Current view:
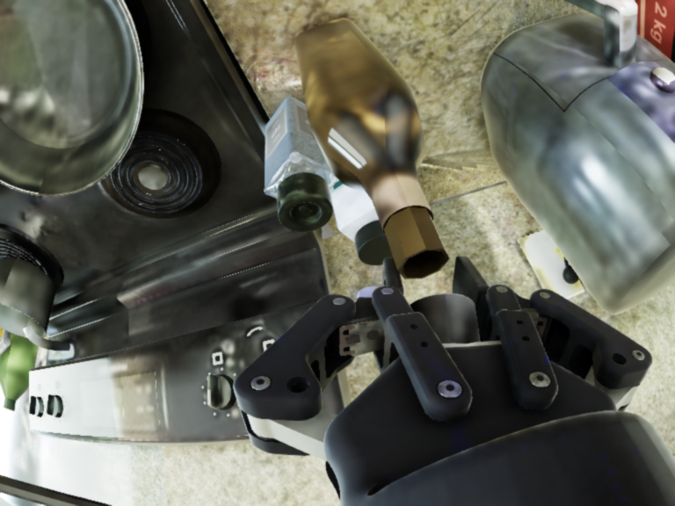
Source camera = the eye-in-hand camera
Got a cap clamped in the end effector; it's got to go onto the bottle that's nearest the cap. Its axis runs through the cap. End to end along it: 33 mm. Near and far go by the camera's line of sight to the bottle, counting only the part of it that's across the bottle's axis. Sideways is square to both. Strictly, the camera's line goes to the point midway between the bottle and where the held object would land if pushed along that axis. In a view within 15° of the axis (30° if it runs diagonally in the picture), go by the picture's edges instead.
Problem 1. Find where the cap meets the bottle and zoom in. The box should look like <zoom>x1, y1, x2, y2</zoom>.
<zoom>340, 200, 500, 360</zoom>
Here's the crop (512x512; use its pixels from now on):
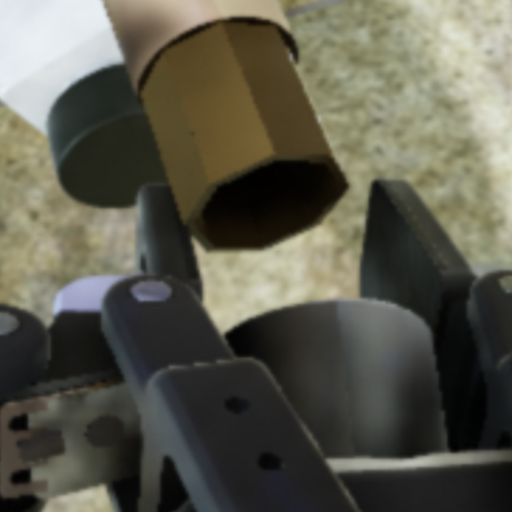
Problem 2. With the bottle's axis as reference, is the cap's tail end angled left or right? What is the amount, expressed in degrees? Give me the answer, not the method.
12 deg left
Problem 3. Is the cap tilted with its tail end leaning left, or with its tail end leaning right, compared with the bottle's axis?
left
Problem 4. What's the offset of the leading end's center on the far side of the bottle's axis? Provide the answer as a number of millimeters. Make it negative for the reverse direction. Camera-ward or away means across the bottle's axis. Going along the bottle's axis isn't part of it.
0.1
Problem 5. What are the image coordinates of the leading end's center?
[317, 345]
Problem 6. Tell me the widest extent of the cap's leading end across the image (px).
226
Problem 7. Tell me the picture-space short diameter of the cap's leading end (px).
91
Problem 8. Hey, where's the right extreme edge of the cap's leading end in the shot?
[430, 326]
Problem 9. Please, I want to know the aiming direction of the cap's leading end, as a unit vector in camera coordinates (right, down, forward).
[0.04, -0.83, 0.56]
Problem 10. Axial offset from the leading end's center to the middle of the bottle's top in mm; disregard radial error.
23.1 mm
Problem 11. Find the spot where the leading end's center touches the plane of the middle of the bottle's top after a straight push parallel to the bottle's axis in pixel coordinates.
[268, 206]
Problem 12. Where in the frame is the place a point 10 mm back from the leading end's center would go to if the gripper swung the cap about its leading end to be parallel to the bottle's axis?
[340, 411]
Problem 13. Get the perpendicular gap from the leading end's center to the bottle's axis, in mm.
0.1
